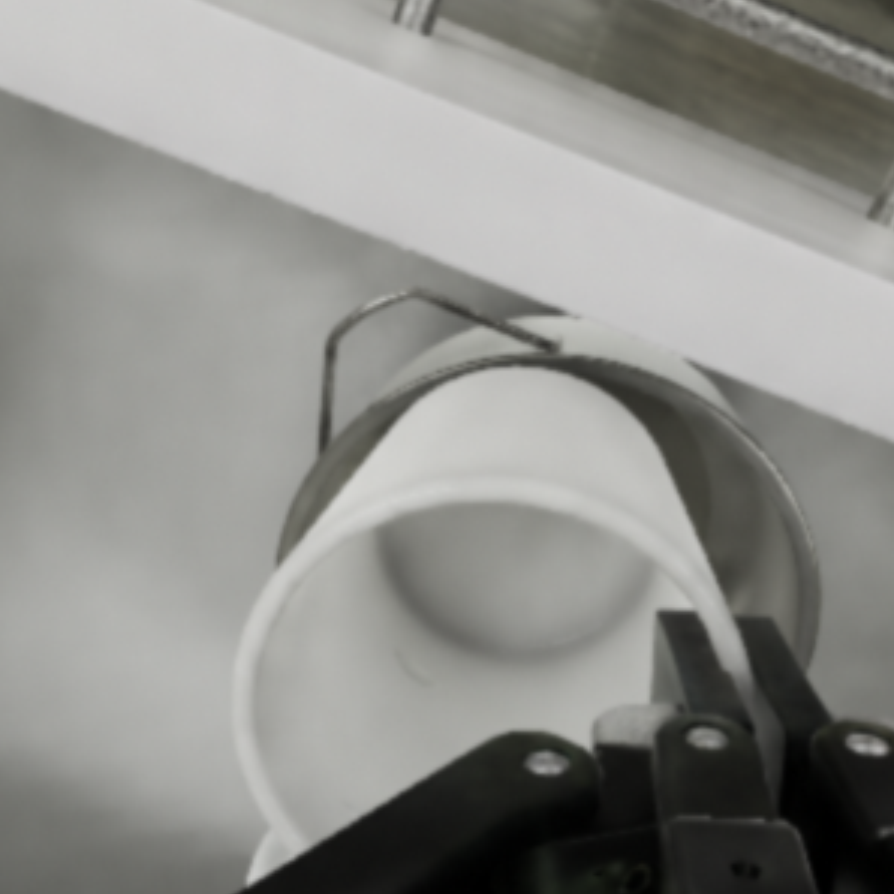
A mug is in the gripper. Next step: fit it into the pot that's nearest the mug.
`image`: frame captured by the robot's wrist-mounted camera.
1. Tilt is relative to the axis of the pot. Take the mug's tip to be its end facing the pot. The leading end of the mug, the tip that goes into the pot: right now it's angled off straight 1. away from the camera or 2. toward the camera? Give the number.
1
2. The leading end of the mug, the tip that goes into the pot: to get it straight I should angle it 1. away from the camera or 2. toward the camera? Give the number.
2
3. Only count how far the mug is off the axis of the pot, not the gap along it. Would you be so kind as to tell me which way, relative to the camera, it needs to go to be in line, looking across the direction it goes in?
Away from the camera
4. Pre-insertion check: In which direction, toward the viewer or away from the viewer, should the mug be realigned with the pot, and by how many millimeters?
Away from the viewer, 26 mm
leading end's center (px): (518, 517)
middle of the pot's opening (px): (543, 615)
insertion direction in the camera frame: [0.05, -0.36, 0.93]
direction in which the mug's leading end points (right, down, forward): [0.05, -0.27, 0.96]
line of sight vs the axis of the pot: 30.7°
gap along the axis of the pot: 5 mm
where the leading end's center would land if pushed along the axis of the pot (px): (520, 506)
